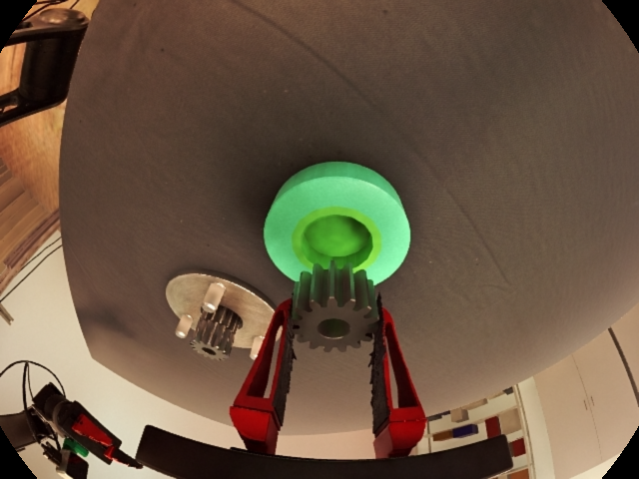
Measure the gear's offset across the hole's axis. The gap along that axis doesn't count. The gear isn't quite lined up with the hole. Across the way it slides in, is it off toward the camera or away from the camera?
away
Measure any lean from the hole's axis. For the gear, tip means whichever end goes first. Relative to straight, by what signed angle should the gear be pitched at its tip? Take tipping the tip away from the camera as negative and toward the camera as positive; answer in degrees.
+5°
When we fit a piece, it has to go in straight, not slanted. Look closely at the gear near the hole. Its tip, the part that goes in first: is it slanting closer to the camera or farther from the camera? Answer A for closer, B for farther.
B
